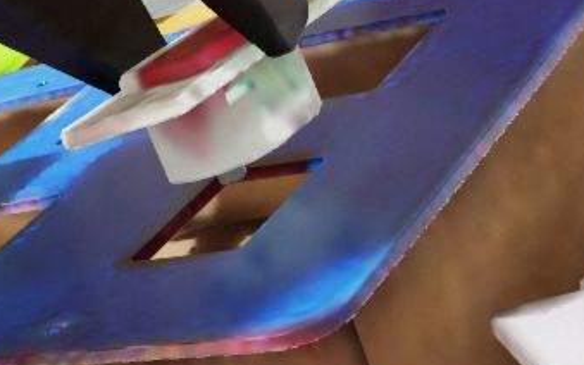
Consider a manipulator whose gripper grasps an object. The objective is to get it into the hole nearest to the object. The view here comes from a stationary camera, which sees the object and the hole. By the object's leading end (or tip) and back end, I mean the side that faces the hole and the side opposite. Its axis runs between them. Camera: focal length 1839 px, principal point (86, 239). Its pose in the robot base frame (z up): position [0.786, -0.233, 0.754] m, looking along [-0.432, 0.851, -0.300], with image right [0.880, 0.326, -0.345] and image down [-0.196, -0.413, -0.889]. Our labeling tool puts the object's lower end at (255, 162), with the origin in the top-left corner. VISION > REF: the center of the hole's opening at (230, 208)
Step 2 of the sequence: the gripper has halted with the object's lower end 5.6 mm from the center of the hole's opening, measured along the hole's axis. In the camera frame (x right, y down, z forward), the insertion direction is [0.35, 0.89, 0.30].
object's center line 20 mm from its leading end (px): (204, 45)
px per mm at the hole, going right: 6.4
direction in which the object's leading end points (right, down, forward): [0.41, 0.89, 0.19]
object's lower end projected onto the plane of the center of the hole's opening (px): (267, 194)
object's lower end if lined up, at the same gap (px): (219, 176)
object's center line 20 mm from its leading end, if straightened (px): (214, 44)
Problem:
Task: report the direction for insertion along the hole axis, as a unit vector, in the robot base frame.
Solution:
[0.00, 0.00, -1.00]
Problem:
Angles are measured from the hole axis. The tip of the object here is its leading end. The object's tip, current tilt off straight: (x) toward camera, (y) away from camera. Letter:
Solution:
x
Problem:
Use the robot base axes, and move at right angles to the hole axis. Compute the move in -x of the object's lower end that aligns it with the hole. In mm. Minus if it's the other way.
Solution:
5.5
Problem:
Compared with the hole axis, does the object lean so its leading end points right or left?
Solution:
right
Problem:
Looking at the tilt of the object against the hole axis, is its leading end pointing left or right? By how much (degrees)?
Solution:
right, 4.0°
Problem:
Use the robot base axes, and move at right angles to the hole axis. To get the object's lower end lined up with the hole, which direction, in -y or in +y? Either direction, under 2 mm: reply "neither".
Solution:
-y
